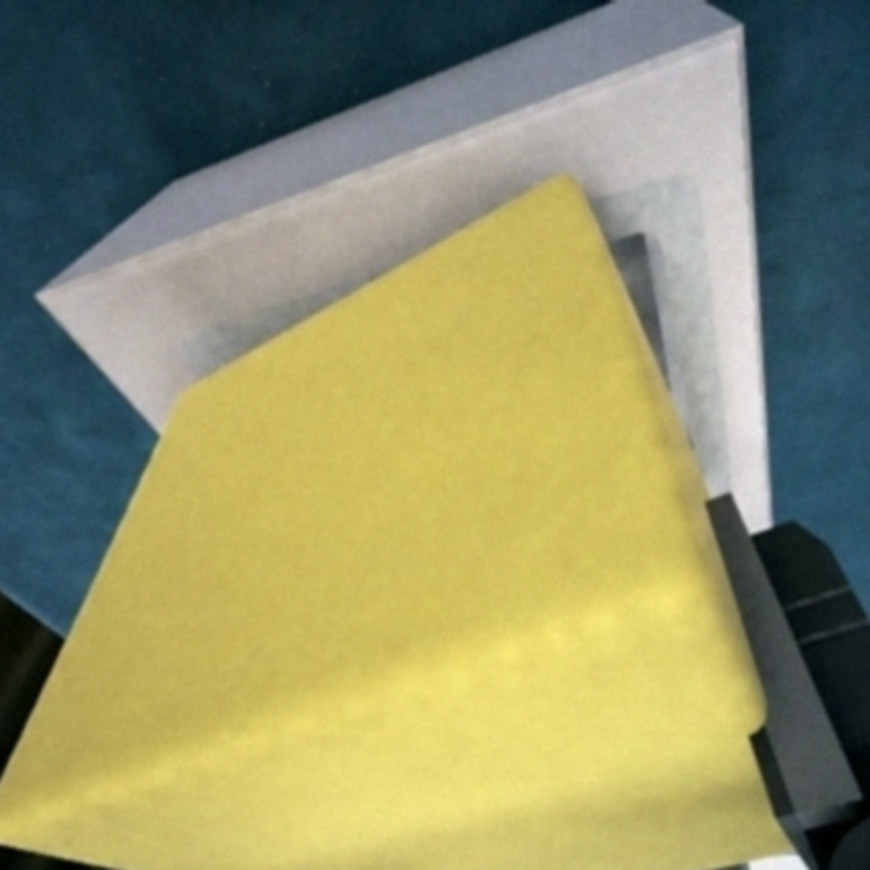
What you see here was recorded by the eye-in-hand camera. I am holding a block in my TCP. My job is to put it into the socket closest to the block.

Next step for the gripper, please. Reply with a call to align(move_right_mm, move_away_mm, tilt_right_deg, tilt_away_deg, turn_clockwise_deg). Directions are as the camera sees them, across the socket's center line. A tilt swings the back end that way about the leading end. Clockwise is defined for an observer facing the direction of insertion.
align(5.7, 10.0, -5, -3, 10)

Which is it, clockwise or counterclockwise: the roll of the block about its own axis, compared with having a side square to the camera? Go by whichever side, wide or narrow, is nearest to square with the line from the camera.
Counterclockwise
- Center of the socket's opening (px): (502, 470)
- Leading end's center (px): (474, 443)
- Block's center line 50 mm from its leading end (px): (486, 686)
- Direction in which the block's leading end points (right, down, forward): [-0.08, -0.75, 0.66]
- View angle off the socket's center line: 39°
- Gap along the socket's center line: 4.9 mm
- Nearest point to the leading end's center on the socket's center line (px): (501, 486)
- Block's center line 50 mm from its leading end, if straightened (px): (453, 677)
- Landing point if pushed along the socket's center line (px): (475, 427)
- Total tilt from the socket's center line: 6°
